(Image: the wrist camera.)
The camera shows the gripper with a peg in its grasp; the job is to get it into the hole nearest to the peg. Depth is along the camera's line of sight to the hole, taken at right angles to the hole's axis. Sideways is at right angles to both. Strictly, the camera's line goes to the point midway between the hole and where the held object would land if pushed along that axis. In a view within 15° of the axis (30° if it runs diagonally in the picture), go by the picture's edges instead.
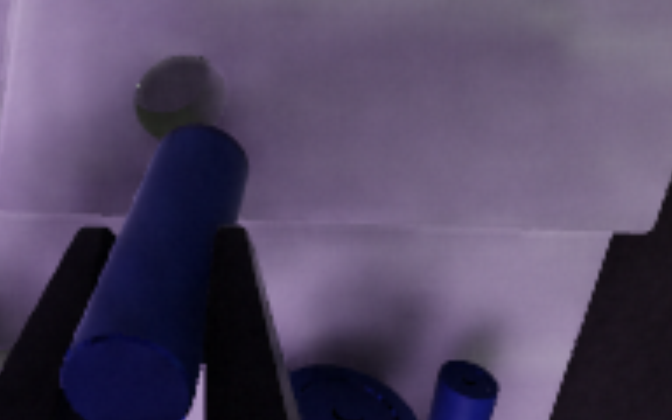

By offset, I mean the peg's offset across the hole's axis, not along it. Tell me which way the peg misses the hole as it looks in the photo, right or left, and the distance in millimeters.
Left, 2 millimeters
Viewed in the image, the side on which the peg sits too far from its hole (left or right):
Left
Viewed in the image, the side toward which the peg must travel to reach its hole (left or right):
Right
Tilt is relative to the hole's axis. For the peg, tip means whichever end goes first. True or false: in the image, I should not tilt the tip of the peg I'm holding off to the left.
False
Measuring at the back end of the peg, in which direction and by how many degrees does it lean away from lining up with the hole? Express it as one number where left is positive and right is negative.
+24°
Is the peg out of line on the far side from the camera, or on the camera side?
On the far side from the camera, 5 mm.
